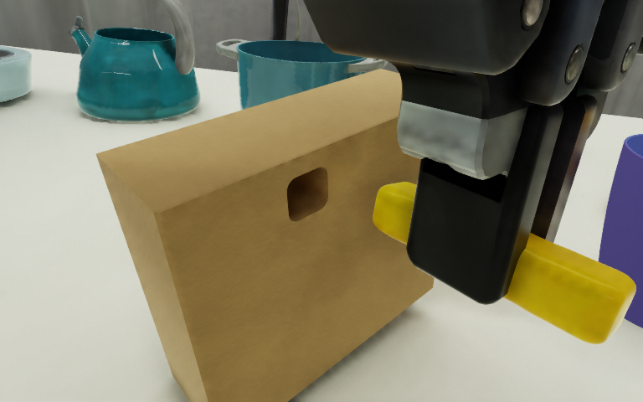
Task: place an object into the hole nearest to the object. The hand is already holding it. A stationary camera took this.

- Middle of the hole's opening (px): [308, 194]
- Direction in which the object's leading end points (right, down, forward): [-0.64, -0.36, 0.68]
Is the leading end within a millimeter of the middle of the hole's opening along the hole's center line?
No
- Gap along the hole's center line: 20 mm
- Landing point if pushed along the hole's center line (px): [332, 174]
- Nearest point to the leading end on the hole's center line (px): [360, 225]
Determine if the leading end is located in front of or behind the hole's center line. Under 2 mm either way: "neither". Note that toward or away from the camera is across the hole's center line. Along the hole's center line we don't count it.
Behind
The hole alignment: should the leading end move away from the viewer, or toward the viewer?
Toward
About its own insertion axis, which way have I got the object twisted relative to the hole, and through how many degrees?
Clockwise, through 14 degrees.
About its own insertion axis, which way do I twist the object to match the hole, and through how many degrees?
Counterclockwise, through 14 degrees.
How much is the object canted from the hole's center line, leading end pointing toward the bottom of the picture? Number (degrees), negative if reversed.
1
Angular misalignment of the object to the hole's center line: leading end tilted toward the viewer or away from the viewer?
Away
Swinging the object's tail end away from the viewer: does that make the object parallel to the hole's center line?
Yes
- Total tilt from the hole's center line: 3°
